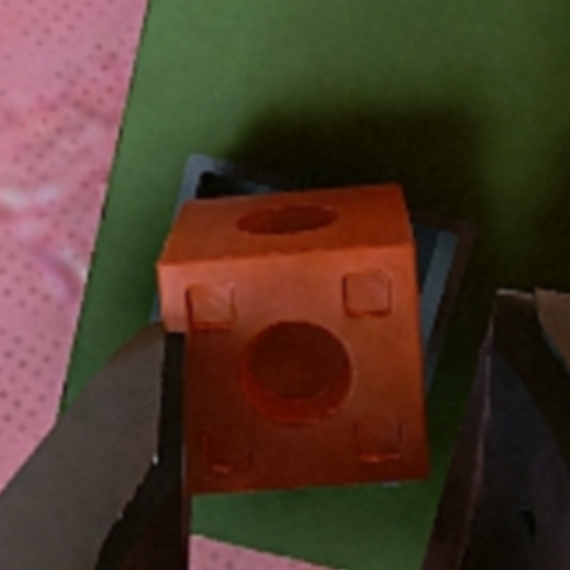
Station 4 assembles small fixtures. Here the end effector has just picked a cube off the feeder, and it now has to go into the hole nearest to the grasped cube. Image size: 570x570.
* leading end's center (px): (299, 295)
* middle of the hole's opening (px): (297, 325)
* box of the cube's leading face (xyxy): [181, 182, 414, 403]
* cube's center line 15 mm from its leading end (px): (296, 352)
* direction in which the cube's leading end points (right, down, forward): [0.04, -0.27, 0.96]
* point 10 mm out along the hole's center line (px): (295, 362)
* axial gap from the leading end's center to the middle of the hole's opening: 1 mm
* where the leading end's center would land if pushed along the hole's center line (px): (299, 293)
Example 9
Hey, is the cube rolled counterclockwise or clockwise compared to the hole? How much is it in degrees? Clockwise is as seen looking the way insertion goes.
counterclockwise, 19 degrees
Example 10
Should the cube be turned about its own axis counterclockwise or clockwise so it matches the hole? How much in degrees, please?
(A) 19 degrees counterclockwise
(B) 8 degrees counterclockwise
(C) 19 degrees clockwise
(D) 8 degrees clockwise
C
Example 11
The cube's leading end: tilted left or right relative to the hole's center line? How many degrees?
0 degrees
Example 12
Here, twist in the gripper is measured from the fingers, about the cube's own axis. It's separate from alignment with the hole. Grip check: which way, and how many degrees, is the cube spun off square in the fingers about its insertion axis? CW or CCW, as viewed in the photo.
CCW 8°
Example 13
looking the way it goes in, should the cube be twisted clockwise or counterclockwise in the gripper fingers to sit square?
clockwise
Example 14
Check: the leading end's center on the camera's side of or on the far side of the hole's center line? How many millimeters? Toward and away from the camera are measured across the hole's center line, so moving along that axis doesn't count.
camera's side, 3 mm
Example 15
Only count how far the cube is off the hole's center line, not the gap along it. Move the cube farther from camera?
Yes
